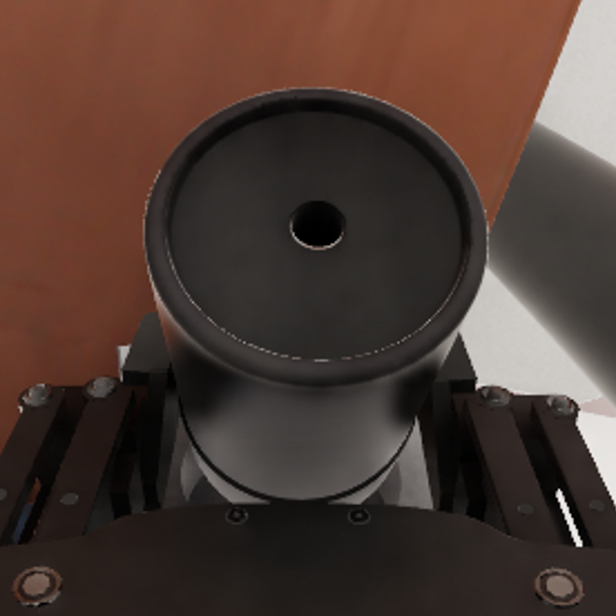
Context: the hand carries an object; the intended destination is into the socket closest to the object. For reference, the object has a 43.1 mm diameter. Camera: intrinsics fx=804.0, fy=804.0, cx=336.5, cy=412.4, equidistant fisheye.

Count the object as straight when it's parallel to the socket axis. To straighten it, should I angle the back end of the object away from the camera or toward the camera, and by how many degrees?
Away from the camera, 26 degrees
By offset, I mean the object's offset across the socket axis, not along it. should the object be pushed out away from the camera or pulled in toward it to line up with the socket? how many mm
pulled in toward the camera, 6.7 mm
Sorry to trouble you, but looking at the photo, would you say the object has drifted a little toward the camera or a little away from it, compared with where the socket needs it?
away
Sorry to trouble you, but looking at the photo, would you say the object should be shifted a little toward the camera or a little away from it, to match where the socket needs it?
toward
